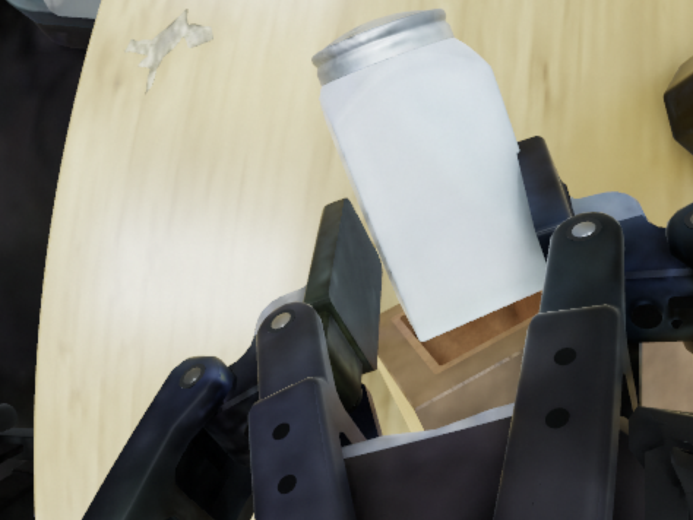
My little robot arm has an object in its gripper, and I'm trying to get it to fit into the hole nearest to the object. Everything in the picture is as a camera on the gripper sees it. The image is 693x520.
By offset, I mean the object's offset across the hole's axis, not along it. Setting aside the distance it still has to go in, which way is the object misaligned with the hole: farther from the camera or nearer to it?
Nearer
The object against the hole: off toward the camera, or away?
toward the camera
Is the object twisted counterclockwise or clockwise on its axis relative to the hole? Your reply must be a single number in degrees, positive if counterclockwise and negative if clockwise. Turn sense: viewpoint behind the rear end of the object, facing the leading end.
-7
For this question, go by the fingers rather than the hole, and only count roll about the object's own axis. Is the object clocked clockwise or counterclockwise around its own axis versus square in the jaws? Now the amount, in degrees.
Counterclockwise, 18°
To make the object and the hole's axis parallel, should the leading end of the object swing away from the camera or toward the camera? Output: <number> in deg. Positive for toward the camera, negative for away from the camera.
-7
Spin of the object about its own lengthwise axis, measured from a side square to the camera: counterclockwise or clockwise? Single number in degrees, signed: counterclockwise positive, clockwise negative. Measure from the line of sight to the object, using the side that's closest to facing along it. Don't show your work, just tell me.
+9
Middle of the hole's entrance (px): x=473, y=310
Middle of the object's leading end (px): x=473, y=291
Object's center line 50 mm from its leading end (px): x=400, y=95
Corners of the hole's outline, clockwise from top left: x=399, y=317, x=499, y=265, x=556, y=303, x=440, y=366
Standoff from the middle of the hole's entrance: 18.1 mm
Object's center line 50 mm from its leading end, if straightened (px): x=400, y=97
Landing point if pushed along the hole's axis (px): x=495, y=350
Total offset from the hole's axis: 23.9 mm
